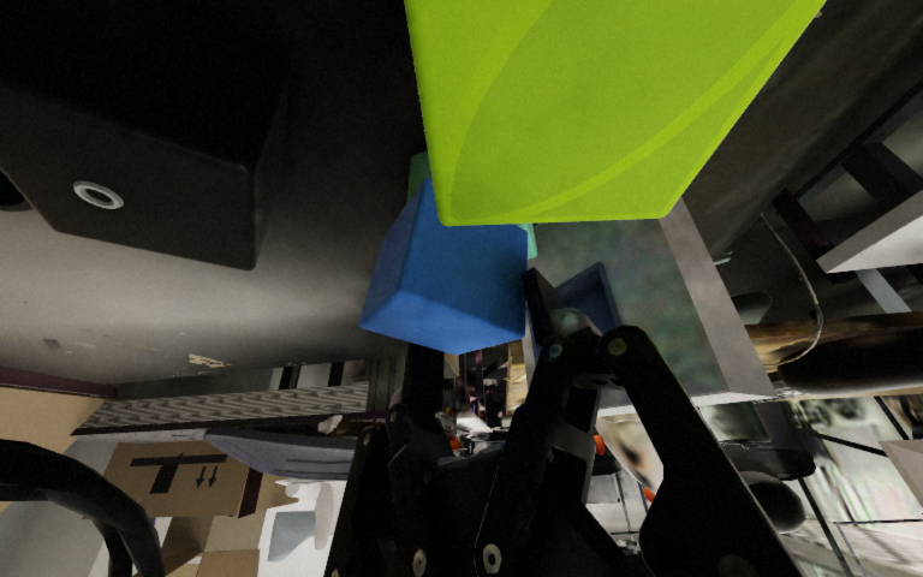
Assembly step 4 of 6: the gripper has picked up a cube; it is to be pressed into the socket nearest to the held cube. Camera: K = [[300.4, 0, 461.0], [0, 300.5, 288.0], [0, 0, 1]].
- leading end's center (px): (491, 297)
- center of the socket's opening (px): (569, 332)
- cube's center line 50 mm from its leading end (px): (403, 263)
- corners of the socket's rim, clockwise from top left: (530, 307), (600, 266), (628, 371), (541, 391)
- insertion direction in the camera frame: [0.89, 0.20, 0.41]
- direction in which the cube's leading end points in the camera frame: [0.85, 0.33, 0.41]
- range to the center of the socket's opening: 19.8 cm
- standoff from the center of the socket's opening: 59.8 mm
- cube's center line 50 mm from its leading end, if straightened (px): (399, 277)
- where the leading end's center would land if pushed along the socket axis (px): (574, 316)
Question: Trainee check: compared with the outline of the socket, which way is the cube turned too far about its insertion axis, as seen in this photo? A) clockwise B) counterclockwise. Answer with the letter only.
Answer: A
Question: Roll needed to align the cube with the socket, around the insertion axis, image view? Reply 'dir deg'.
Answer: ccw 6
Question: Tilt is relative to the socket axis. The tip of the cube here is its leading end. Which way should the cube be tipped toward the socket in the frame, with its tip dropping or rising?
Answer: rising
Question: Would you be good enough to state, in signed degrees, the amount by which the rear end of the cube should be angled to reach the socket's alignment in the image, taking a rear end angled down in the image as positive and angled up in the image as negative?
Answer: +8°
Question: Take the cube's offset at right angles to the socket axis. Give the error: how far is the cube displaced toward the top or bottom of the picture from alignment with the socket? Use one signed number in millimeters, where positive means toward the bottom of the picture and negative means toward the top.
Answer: -10.8 mm
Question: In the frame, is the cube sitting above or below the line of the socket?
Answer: Above
